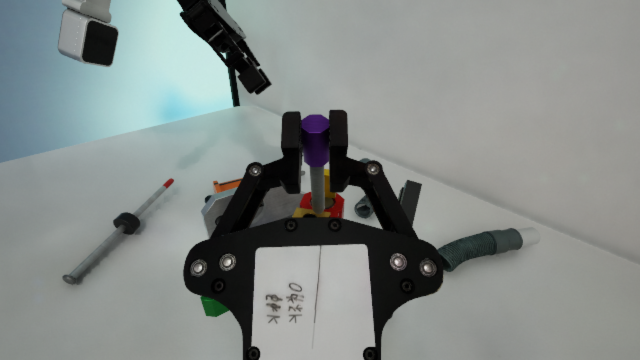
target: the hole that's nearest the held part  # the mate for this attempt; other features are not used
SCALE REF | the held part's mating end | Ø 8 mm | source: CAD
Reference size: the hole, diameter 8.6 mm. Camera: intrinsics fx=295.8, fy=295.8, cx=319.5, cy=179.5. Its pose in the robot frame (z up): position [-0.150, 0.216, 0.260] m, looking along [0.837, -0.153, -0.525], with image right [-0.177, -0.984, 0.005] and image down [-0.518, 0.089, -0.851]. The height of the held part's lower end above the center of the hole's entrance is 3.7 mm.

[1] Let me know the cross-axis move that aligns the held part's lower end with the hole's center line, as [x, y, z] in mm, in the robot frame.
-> [-1.4, 6.0, 0.0]
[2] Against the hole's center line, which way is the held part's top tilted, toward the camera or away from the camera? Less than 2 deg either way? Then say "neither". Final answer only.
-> toward
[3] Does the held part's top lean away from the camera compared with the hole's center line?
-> no
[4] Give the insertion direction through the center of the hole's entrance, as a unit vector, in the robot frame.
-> [0.00, 0.00, -1.00]
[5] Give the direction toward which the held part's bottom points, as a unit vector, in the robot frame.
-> [0.34, -0.08, -0.94]
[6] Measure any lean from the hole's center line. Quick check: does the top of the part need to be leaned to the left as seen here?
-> No.
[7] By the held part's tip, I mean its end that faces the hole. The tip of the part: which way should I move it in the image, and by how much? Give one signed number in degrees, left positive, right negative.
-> 2°
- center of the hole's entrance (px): [310, 218]
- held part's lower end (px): [318, 211]
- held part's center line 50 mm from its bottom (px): [316, 160]
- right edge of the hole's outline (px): [316, 217]
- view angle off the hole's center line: 51 deg
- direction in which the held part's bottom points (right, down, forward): [0.02, 0.62, 0.79]
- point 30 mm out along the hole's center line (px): [309, 179]
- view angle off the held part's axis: 32 deg
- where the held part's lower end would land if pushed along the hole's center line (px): [318, 215]
